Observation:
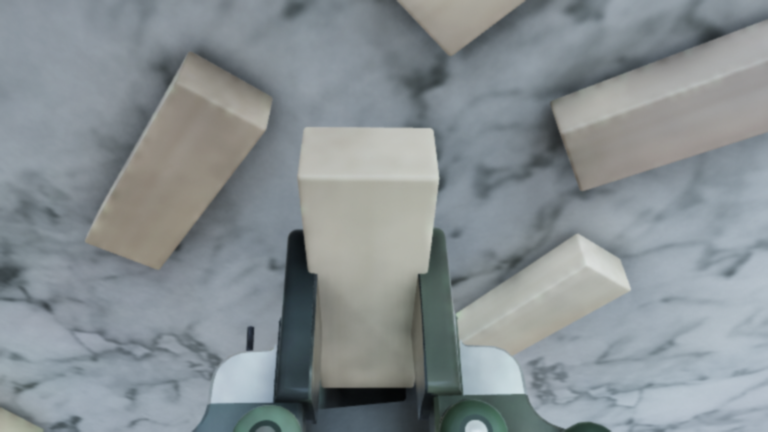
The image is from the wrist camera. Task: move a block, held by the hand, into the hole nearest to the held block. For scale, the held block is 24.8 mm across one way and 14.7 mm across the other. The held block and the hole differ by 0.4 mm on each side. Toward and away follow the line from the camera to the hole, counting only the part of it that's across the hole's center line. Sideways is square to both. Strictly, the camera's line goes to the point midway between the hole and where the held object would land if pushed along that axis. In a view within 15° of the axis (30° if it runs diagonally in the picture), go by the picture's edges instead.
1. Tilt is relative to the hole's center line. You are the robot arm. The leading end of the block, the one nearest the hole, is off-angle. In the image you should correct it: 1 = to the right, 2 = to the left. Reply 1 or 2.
1
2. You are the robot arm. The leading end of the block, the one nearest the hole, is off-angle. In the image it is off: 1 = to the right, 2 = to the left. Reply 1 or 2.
2
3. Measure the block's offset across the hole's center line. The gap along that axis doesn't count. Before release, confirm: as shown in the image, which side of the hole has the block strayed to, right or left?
Right
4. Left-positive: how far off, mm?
-3.5 mm
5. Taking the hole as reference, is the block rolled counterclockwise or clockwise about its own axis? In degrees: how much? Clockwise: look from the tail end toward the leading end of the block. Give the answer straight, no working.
counterclockwise, 1 deg
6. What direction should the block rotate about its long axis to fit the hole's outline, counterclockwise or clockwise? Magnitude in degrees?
clockwise, 1 deg
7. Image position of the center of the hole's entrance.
(361, 379)
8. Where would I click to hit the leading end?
(367, 364)
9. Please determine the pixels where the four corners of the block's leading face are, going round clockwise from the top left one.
(324, 341), (411, 341), (414, 388), (321, 389)
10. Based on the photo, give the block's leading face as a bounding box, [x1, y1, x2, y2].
[321, 341, 414, 389]
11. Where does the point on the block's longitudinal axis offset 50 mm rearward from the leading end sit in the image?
(368, 243)
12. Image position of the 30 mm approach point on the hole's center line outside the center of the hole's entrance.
(330, 323)
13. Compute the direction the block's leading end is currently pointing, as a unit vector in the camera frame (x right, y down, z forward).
[-0.02, 0.70, 0.72]
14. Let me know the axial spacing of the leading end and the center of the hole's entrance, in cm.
0.69 cm
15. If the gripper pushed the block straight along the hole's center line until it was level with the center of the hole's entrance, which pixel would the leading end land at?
(373, 376)
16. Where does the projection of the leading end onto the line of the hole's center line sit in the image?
(354, 367)
